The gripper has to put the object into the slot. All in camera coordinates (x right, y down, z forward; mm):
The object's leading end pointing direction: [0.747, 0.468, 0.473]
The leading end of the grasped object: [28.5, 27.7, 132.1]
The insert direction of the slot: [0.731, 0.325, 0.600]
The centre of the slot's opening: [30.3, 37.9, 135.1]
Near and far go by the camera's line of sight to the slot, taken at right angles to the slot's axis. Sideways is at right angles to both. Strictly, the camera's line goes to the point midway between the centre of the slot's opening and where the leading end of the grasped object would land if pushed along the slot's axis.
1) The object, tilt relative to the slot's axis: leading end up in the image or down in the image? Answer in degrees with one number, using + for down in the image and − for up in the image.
8.8

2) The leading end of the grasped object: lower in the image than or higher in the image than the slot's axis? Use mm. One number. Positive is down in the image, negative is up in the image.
-8.6

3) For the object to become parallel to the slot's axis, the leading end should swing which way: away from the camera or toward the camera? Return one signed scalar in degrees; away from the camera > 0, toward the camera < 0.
6.7

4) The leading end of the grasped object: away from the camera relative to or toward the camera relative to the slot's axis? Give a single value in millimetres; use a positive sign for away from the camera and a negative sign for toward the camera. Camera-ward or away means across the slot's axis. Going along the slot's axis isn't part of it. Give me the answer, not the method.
-0.8
